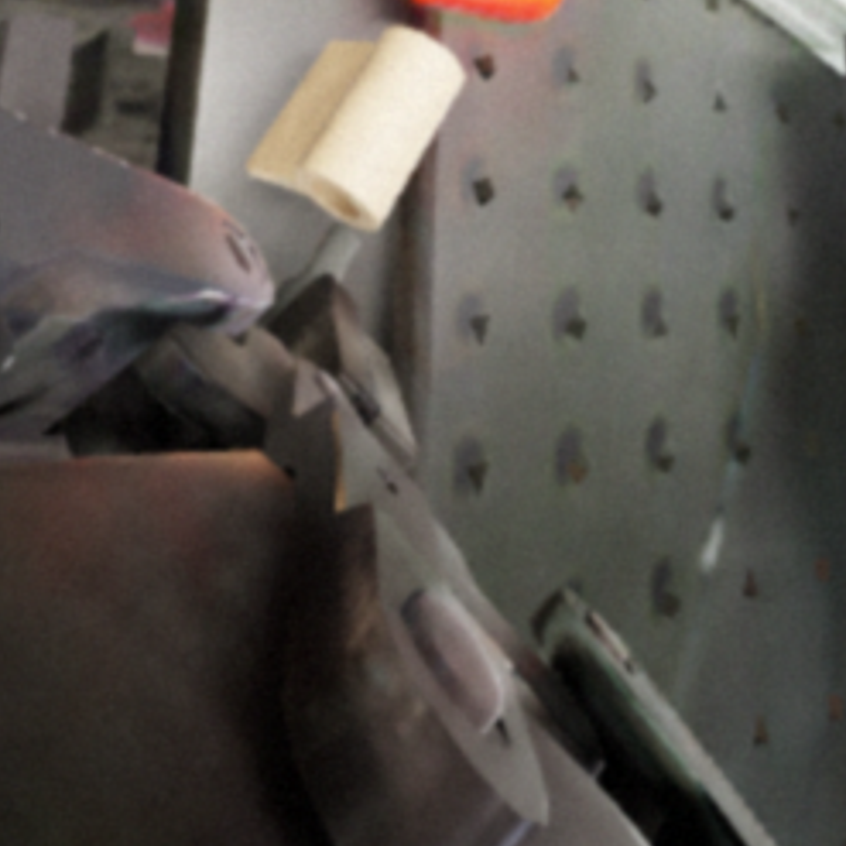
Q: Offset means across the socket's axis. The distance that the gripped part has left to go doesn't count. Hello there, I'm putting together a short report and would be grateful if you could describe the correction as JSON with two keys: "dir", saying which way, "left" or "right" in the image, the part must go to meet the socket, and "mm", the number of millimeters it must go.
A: {"dir": "left", "mm": 4.4}
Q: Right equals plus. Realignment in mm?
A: -4.4 mm
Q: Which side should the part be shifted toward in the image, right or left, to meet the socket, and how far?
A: Left, 4.4 mm
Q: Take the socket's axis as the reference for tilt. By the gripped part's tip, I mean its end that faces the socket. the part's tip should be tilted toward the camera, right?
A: yes
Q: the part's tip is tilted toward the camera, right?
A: no
